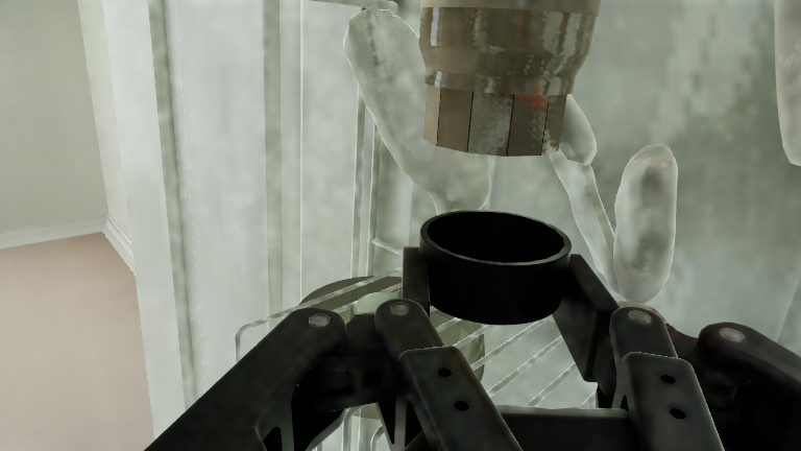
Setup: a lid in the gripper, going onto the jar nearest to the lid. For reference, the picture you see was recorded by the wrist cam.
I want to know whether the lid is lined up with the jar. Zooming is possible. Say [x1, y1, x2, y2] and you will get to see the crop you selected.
[380, 60, 690, 370]
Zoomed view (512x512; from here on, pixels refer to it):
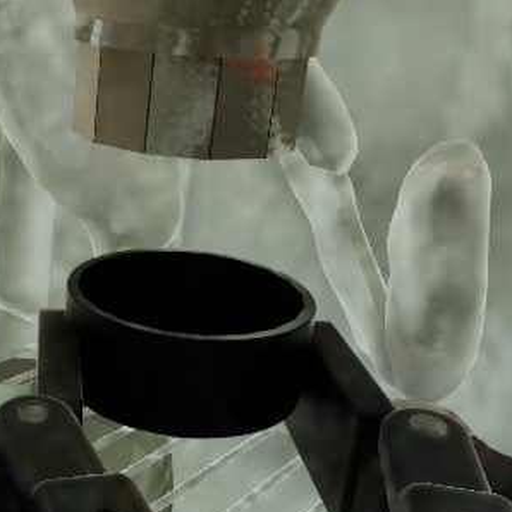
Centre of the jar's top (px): (182, 136)
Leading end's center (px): (189, 288)
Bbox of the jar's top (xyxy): [74, 115, 293, 162]
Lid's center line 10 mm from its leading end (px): (183, 338)
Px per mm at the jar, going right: 5.7
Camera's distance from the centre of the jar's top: 15.8 cm
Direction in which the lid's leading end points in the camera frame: [0.03, -0.93, -0.36]
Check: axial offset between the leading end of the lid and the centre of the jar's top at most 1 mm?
No
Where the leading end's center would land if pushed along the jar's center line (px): (207, 144)
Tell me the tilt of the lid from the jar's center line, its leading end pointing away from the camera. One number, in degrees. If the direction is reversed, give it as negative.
-1
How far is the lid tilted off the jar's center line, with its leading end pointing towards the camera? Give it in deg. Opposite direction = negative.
1
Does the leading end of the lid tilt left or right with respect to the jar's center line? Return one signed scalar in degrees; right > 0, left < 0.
-1
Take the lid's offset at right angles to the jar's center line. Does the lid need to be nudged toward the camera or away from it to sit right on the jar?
Away from it
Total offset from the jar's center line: 6.9 mm
